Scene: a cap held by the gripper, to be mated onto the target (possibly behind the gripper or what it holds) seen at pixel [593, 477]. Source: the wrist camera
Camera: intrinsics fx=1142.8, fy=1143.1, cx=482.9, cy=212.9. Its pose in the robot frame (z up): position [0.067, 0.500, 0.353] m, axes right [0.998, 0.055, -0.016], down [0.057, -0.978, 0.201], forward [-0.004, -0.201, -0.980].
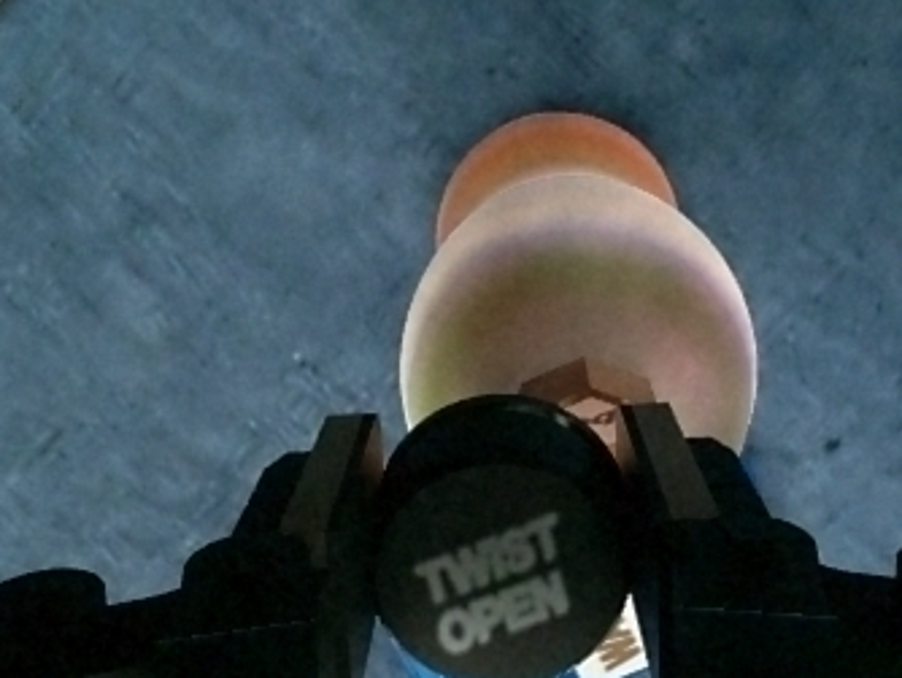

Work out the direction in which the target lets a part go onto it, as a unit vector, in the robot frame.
[0.00, 0.00, -1.00]

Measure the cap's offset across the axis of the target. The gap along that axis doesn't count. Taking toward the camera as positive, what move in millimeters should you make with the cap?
-3.4 mm

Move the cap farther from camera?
Yes

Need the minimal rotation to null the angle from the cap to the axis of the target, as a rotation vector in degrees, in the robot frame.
[-1, 0, 0]

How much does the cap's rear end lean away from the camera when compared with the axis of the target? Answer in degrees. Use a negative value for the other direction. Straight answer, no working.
+1

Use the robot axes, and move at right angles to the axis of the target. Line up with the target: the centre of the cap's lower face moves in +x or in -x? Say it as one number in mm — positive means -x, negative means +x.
-13.3

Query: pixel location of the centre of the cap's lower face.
(502, 510)

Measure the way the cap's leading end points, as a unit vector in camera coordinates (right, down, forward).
[0.01, -0.22, 0.97]

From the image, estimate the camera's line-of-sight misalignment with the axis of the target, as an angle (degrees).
25

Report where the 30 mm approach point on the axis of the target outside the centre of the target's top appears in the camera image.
(613, 585)

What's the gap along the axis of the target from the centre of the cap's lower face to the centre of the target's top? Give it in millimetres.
15.0 mm

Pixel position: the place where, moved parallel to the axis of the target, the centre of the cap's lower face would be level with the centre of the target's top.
(502, 463)

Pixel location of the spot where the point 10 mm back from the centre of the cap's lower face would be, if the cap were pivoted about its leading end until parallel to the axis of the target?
(502, 547)
